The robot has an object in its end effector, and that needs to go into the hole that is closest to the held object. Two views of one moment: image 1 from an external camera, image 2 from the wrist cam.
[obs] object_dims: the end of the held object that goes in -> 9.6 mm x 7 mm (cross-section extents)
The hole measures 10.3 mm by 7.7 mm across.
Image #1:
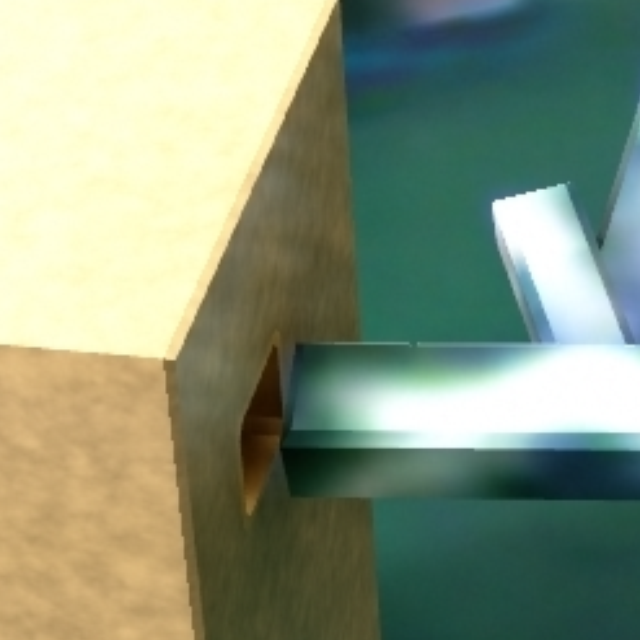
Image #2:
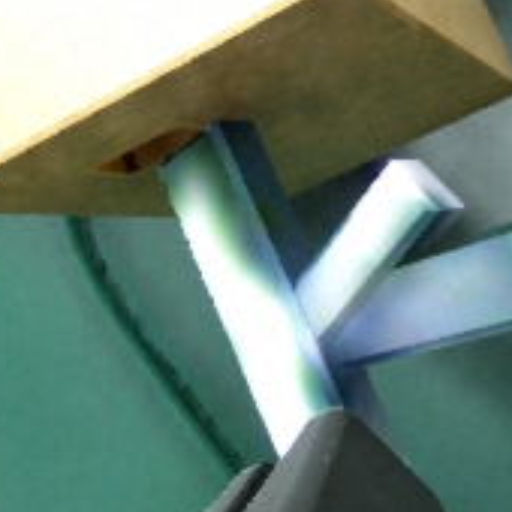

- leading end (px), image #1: x=289, y=419
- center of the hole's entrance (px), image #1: x=262, y=429
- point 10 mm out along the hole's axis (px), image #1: x=410, y=443
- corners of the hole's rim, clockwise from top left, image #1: x=276, y=337, x=284, y=429, x=247, y=523, x=238, y=430
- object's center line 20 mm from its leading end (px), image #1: x=583, y=434
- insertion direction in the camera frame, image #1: [-0.98, -0.08, 0.18]
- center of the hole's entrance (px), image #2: x=153, y=151
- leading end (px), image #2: x=203, y=141
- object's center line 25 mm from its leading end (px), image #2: x=296, y=382
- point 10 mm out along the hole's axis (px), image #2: x=186, y=246
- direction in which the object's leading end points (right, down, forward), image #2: [-0.34, -0.91, 0.25]
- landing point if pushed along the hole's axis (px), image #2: x=201, y=135
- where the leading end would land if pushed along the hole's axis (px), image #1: x=280, y=418
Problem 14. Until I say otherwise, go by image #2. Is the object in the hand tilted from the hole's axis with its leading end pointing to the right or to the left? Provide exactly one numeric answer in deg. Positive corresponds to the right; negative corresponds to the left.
-1
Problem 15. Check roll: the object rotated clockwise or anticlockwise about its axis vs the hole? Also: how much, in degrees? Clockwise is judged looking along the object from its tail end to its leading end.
anticlockwise, 14 degrees
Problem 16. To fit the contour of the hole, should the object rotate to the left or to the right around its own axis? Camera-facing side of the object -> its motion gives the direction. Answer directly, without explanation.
right
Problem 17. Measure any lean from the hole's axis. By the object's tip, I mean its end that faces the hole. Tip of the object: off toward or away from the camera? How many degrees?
Away, 2°
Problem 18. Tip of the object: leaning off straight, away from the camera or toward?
Away
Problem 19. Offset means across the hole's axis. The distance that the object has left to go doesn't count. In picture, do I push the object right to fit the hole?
No
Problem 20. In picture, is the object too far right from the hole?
Yes
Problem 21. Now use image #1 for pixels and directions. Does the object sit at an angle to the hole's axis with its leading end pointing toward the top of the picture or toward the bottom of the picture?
down
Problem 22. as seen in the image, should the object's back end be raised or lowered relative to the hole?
it should be lowered.
